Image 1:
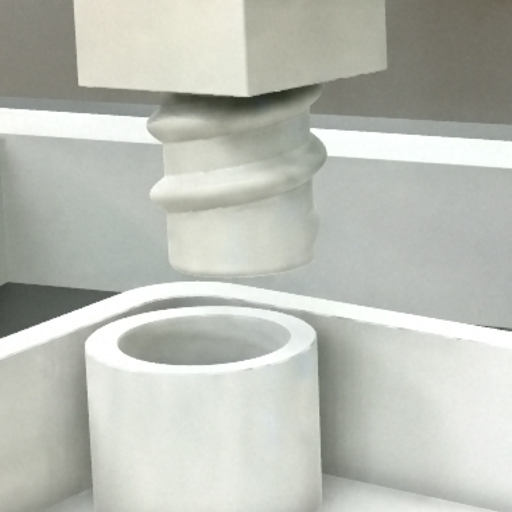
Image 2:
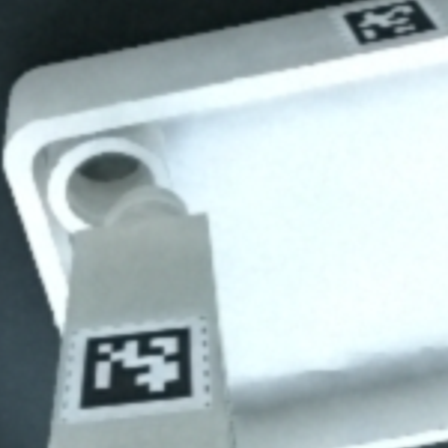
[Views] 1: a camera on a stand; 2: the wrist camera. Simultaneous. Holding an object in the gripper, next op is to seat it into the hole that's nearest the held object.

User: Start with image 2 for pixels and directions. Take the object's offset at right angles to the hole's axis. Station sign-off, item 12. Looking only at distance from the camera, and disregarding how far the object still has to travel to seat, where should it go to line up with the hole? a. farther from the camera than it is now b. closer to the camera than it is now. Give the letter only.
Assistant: b

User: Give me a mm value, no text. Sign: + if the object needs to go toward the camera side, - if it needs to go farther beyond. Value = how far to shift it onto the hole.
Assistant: 0.8

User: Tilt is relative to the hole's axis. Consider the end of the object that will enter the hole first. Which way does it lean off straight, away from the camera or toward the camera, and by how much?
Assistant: Away from the camera, 3°

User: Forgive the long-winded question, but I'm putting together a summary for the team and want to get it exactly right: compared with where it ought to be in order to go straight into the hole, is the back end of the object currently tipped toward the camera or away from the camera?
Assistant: Toward

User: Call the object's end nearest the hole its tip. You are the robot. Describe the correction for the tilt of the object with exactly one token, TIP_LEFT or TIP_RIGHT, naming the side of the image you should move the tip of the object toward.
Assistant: TIP_LEFT

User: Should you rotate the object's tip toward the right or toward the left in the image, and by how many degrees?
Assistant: Toward the left, 4°

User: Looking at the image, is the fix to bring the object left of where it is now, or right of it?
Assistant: The fix is to bring it left.

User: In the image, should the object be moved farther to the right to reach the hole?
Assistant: No
